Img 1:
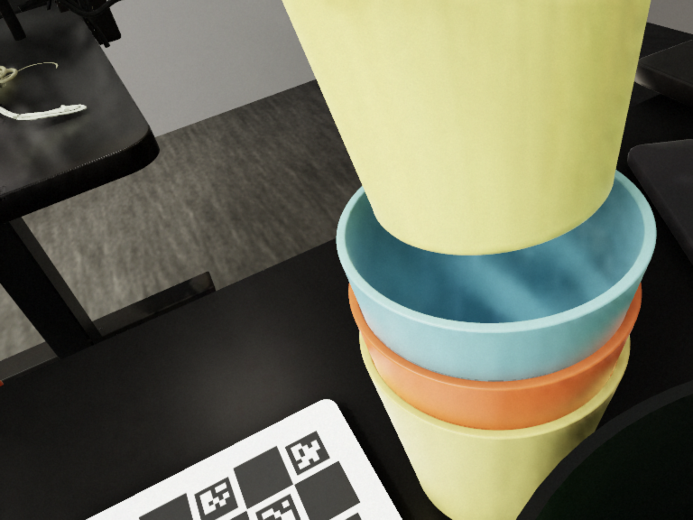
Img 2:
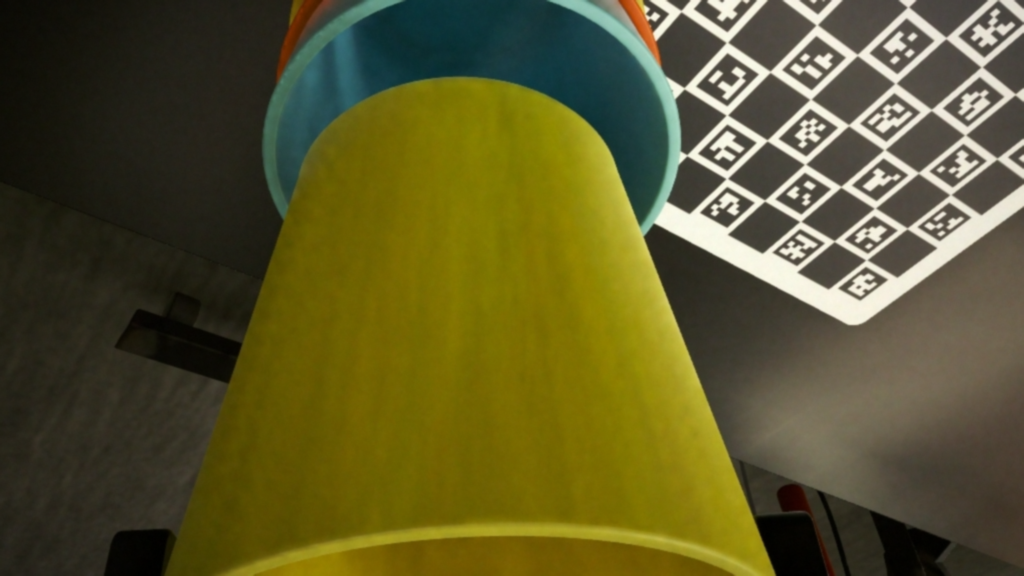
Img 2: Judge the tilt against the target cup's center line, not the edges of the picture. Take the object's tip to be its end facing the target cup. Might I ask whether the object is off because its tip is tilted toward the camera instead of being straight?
Yes

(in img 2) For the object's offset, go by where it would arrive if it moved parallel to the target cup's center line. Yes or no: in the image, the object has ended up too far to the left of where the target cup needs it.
Yes

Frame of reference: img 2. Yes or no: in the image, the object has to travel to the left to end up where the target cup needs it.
No

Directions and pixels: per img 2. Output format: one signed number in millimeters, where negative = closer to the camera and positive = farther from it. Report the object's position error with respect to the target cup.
0.7

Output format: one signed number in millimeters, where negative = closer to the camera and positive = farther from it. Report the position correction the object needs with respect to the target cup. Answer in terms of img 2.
-0.7
